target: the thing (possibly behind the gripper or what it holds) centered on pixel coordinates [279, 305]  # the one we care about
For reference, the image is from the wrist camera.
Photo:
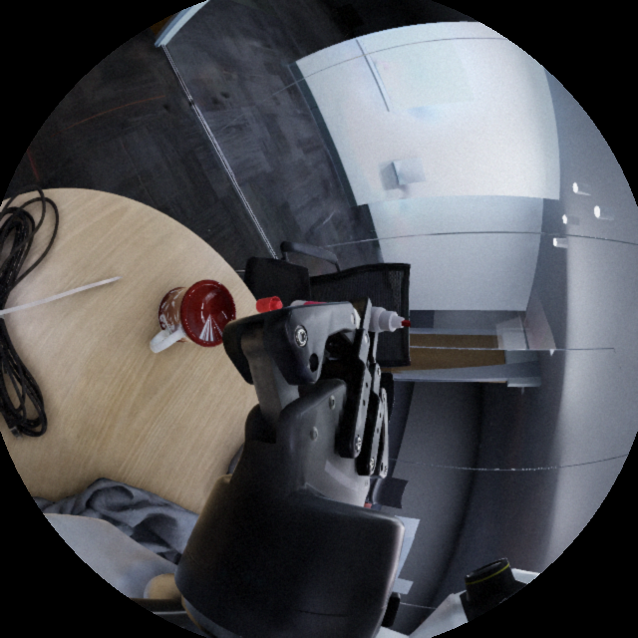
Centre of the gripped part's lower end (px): [296, 310]
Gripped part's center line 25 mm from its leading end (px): [314, 312]
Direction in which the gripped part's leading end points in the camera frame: [-0.68, -0.10, 0.72]
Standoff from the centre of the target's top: 25.5 mm
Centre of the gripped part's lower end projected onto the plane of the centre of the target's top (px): [276, 310]
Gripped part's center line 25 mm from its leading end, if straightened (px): [319, 309]
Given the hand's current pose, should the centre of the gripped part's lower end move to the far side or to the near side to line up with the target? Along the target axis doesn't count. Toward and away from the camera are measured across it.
Far side
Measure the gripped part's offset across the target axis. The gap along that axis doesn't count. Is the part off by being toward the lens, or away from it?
Toward the lens, 6.2 mm.
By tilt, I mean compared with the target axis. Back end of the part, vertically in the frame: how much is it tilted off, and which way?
5°, down
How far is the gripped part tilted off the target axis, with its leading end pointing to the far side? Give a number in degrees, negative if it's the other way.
+16
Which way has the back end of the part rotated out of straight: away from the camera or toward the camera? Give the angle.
Toward the camera, 16°
